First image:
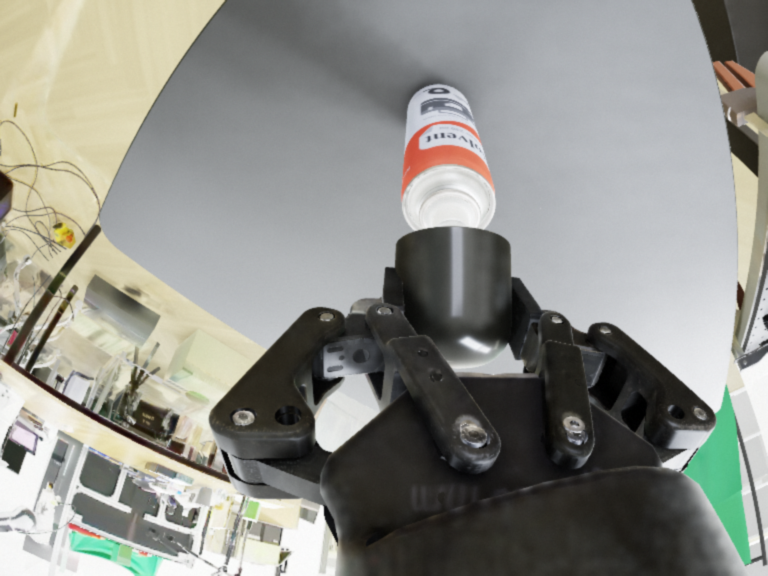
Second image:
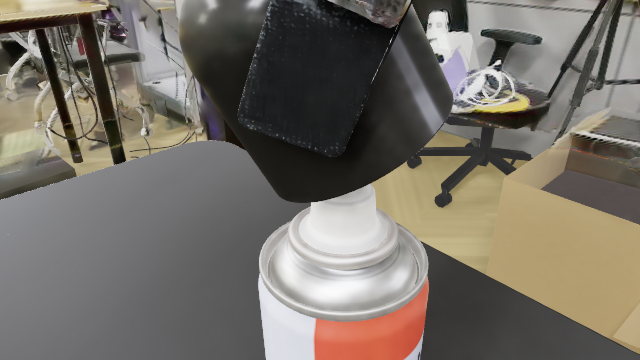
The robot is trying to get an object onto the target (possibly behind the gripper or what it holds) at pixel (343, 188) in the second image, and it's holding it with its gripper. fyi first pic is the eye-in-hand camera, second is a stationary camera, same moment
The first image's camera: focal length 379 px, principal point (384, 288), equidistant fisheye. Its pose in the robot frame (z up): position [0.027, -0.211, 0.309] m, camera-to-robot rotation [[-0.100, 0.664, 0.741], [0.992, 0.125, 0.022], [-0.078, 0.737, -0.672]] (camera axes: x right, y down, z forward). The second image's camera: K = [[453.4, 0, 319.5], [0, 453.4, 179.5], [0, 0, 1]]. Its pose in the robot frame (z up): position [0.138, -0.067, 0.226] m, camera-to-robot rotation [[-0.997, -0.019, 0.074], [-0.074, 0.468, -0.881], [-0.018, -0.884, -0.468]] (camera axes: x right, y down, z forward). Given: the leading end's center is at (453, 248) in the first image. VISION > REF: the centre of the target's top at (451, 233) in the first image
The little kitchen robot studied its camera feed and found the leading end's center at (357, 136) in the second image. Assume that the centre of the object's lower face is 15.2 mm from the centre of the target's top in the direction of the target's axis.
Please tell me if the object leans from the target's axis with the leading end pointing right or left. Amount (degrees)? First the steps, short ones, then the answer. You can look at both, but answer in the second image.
Leading end at (357, 136)
10 mm back along its center line: (339, 105)
If it were straight, that would be at (358, 99)
The difference has a component of 18.9 px left
At about 3.95 px/mm, that's 18.9 / 3.95 = 4.8 mm
Its back end leans asin(4.8 / 10) = 29° that way, so its leading end points right
Answer: 29° right

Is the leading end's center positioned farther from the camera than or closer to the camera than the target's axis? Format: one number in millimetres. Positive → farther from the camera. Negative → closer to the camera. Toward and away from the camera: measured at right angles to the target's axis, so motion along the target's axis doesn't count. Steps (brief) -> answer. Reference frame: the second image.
The second image: leading end at (357, 136), target at (343, 188)
The first image: leading end at (453, 248), target at (451, 233)
Let g be the gap along the axis, d the offset away from the second image's camera, and s the offset to the right in the second image
s ≈ 3.8 mm
In the second image it looks 13.6 mm out along the axis: 0.87 g + 0.48 d - 0.01 s = 13.6
In the first image it looks 0.2 mm across the axis (right is positive): -0.96 d + 0.27 s = 0.2
Solving: g = 15.2 mm, d = 0.9 mm
Answer: 0.9

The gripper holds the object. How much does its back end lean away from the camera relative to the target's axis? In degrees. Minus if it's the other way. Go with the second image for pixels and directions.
-3
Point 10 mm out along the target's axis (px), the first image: (452, 247)
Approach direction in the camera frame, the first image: [0.08, -0.74, 0.67]
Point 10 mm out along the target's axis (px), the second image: (343, 155)
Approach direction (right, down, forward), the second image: [0.02, 0.88, 0.47]
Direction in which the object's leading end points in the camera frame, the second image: [0.50, 0.76, 0.42]
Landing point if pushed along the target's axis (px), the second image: (356, 187)
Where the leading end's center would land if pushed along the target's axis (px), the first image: (451, 227)
